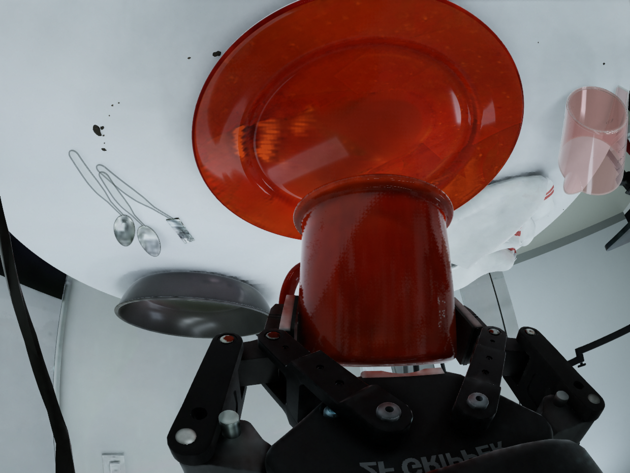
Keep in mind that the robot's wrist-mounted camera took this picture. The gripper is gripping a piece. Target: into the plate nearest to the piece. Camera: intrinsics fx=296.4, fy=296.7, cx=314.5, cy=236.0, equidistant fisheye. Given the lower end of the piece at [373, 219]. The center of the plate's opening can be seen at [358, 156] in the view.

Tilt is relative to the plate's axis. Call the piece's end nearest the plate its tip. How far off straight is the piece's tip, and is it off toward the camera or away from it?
2°, toward the camera
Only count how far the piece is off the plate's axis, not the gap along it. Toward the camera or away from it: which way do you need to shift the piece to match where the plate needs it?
Away
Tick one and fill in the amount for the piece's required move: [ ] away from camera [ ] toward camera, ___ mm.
Away from camera, 18 mm
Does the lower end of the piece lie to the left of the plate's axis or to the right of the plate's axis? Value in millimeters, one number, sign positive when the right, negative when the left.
-1
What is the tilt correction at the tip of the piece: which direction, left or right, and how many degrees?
Left, 9°
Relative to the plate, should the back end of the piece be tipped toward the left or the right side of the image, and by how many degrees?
Toward the right side, 9 degrees
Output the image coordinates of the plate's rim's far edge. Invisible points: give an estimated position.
[376, 228]
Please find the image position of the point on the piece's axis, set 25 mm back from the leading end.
[375, 260]
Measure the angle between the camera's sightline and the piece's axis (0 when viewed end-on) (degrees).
62
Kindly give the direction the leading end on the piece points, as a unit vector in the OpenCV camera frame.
[0.04, -0.91, 0.41]
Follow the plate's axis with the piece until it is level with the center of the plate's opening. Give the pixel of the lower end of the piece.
[353, 140]
